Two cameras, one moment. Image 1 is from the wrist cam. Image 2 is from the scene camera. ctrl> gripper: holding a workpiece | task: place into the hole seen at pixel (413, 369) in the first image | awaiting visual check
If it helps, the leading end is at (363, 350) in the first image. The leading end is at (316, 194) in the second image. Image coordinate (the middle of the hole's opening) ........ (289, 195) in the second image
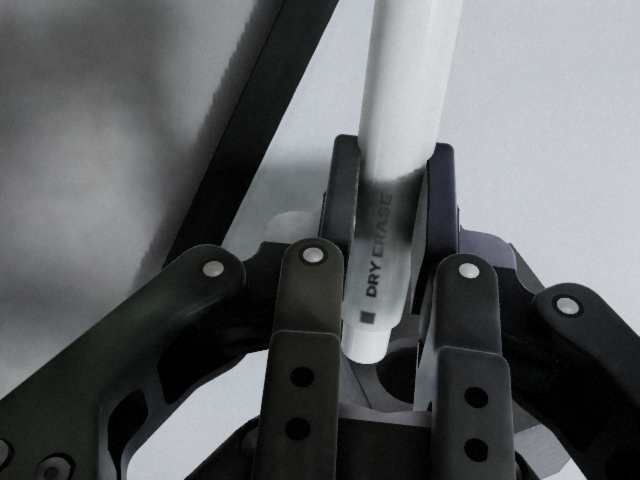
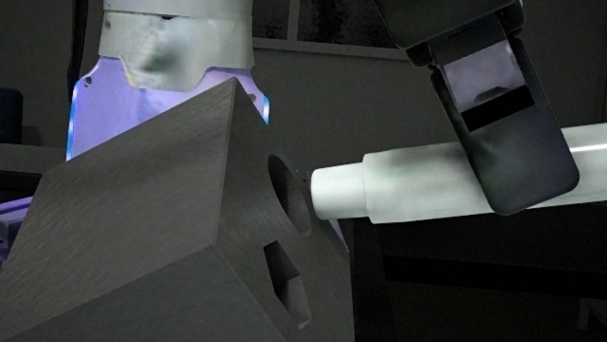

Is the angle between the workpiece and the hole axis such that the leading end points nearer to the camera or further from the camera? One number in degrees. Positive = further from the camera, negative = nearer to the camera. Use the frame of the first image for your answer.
-17

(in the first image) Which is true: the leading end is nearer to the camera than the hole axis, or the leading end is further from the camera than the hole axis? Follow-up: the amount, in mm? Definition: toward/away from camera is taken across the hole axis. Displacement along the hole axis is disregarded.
Further, 0.3 mm

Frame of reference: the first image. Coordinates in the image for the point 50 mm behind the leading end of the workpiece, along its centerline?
(387, 197)

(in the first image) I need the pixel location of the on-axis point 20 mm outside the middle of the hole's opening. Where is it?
(425, 331)

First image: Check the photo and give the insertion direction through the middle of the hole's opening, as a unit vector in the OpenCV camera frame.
[-0.06, 0.66, 0.75]

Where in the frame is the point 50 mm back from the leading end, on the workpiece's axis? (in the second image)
(512, 172)

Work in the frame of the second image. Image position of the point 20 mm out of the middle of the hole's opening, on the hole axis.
(362, 161)

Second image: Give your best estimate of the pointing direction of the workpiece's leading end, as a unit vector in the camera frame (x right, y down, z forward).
[-0.97, 0.12, 0.23]

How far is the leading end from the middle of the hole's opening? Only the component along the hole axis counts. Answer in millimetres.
2.2 mm

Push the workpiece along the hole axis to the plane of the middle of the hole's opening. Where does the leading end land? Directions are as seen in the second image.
(308, 198)

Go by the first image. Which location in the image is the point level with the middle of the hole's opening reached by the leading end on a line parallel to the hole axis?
(362, 354)
